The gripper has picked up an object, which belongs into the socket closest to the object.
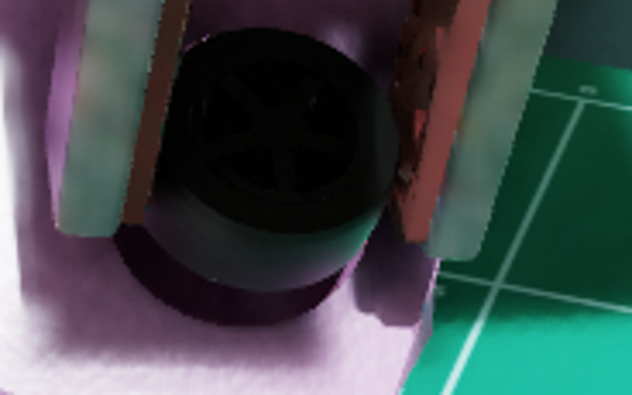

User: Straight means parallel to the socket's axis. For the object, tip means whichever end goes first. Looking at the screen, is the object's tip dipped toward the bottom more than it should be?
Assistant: Yes

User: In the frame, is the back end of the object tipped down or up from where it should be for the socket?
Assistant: up
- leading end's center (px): [252, 187]
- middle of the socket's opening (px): [242, 196]
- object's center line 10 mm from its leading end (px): [277, 133]
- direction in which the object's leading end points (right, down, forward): [-0.42, 0.54, 0.73]
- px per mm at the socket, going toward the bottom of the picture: 9.7
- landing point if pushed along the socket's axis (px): [244, 196]
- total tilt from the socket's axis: 16 deg
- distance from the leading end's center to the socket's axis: 0.3 mm
